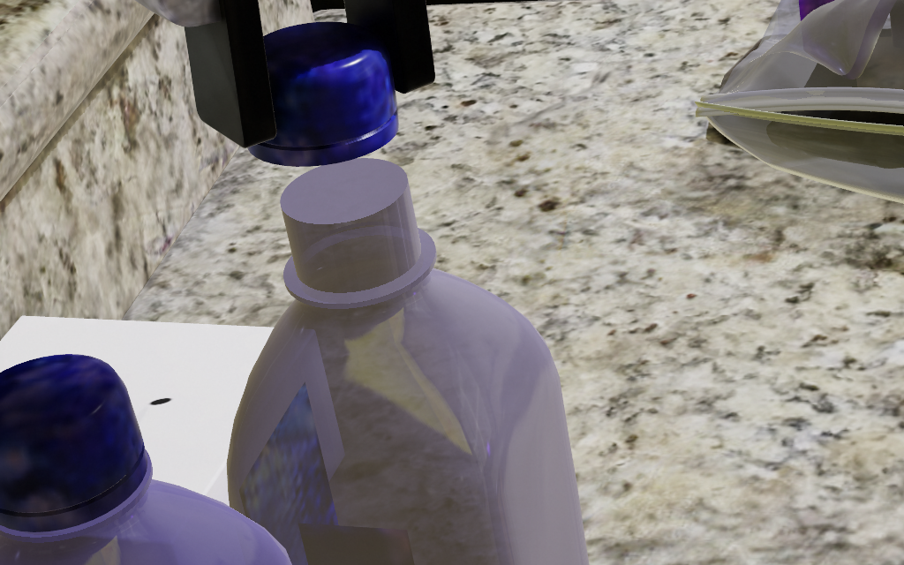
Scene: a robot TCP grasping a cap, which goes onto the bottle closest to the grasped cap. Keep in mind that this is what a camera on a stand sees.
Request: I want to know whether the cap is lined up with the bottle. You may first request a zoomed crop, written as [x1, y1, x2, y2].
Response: [160, 10, 430, 280]
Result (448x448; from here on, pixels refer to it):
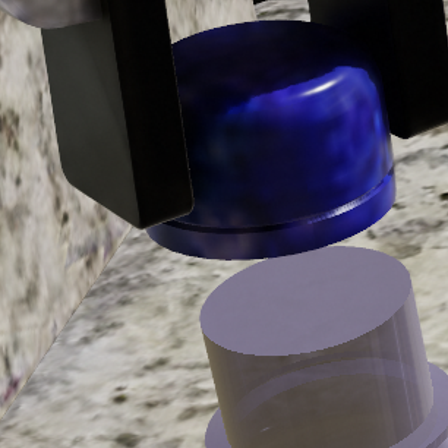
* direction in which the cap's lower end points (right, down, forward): [0.11, 0.88, 0.46]
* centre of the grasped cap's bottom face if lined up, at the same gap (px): (287, 220)
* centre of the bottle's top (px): (305, 299)
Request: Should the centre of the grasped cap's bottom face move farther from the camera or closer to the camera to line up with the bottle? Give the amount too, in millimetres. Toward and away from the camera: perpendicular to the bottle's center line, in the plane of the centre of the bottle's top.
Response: closer, 4.8 mm
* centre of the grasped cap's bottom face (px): (270, 206)
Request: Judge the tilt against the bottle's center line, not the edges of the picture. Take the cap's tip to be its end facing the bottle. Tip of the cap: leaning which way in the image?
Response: Left
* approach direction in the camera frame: [0.17, 0.84, 0.51]
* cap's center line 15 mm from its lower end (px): (253, 90)
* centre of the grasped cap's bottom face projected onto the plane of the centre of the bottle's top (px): (288, 283)
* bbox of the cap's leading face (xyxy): [144, 154, 396, 260]
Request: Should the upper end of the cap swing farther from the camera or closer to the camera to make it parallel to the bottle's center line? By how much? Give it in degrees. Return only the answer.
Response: closer, 3 deg
